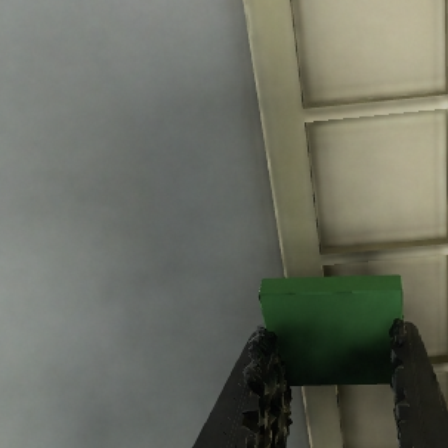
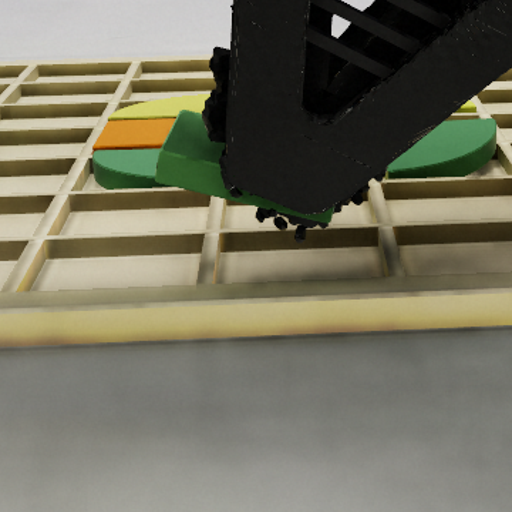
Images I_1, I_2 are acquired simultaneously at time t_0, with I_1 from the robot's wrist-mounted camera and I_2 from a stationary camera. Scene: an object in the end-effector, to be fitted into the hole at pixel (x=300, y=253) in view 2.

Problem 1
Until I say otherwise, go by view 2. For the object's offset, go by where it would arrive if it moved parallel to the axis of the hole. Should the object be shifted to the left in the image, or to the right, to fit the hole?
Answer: It should be shifted to the right.
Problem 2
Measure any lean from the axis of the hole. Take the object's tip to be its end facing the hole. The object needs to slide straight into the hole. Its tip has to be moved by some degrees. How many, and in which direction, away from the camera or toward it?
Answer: 3 degrees, toward the camera.
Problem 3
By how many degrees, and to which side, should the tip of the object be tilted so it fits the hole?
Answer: 16° to the right
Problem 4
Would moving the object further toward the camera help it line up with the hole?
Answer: No
